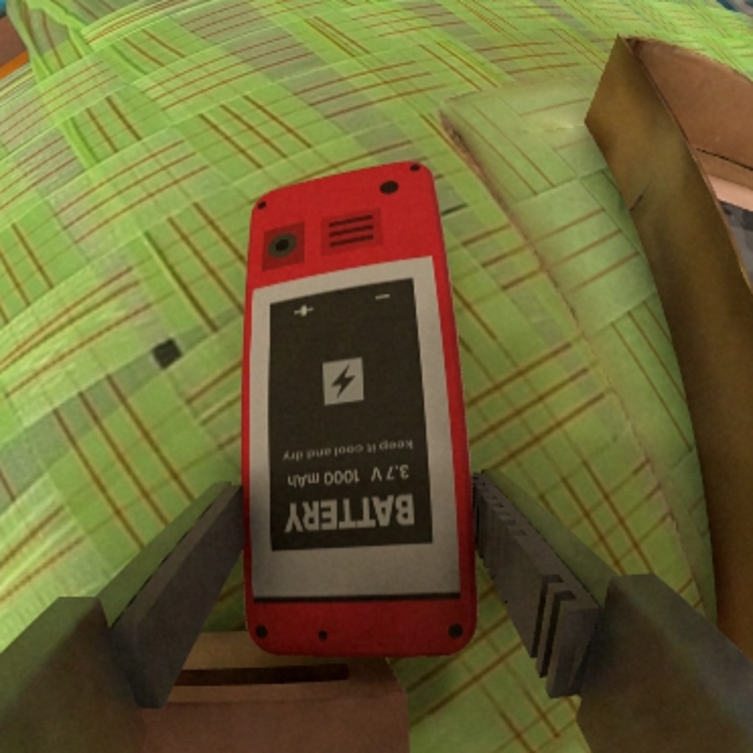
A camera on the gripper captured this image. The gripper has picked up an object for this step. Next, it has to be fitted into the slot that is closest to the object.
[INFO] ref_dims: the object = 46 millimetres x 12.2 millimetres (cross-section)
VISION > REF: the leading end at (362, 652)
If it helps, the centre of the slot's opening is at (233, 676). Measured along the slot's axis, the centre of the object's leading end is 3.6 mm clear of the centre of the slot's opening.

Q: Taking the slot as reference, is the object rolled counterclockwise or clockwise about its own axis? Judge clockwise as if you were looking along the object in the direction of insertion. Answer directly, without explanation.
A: clockwise
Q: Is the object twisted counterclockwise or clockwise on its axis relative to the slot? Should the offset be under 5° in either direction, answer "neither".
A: clockwise
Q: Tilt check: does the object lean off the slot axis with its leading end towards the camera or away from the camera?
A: towards
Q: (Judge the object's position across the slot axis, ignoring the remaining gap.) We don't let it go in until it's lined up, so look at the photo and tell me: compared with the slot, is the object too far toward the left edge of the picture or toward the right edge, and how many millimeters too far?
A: Toward the right edge, 26 mm
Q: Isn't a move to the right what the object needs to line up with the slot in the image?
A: No
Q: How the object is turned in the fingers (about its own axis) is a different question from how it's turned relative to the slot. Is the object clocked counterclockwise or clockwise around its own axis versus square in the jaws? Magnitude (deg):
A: clockwise, 13.6°
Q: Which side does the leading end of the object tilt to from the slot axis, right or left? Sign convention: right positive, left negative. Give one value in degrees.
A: -1.2
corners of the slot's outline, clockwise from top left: (116, 685), (139, 669), (347, 662), (350, 679)
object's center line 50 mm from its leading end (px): (351, 406)
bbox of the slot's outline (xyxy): [116, 662, 350, 685]
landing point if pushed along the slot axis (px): (363, 669)
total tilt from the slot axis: 2.9°
